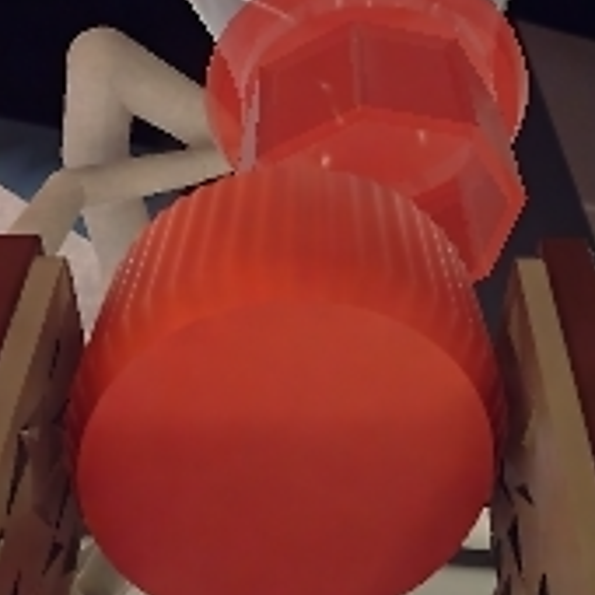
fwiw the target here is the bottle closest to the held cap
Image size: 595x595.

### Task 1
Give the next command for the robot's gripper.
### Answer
Swing the held cap's rear end 17° away from the viewer, pivoting on its leading end. Shift the held cap 7.7 mm to the right and 5.7 mm toward the viewer. Then guide it straight on.
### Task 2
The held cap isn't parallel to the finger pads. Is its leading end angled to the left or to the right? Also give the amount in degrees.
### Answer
left, 1°
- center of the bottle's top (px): (380, 220)
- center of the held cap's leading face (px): (293, 333)
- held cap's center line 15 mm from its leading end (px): (291, 466)
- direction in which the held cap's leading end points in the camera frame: [-0.11, -0.33, 0.94]
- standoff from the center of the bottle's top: 6.6 mm
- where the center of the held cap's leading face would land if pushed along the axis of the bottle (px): (293, 272)
